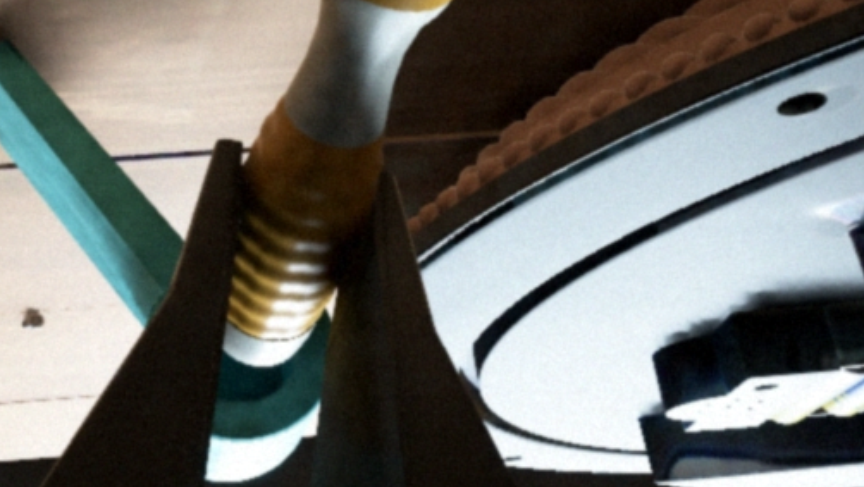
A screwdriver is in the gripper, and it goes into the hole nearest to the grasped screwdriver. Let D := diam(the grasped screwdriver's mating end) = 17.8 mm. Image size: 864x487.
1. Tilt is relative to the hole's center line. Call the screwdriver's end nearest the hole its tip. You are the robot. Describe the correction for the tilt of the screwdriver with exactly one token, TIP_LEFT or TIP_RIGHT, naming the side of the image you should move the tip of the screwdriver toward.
TIP_RIGHT
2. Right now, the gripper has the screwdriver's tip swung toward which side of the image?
Left
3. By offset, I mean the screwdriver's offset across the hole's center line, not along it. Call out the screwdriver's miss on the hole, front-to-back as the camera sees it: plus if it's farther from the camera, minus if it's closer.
-1.3 mm
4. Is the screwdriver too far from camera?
No
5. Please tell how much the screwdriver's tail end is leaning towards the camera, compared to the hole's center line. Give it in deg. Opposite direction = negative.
-20
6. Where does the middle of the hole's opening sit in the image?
(241, 344)
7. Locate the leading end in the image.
(253, 336)
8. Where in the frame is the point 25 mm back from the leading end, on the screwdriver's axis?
(291, 230)
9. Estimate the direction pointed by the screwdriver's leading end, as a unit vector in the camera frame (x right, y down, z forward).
[-0.27, 0.65, 0.71]
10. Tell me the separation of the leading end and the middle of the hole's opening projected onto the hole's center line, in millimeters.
9.6
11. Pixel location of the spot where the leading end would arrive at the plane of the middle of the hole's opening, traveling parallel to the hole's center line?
(248, 354)
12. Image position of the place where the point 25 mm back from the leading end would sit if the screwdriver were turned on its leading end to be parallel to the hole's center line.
(270, 280)
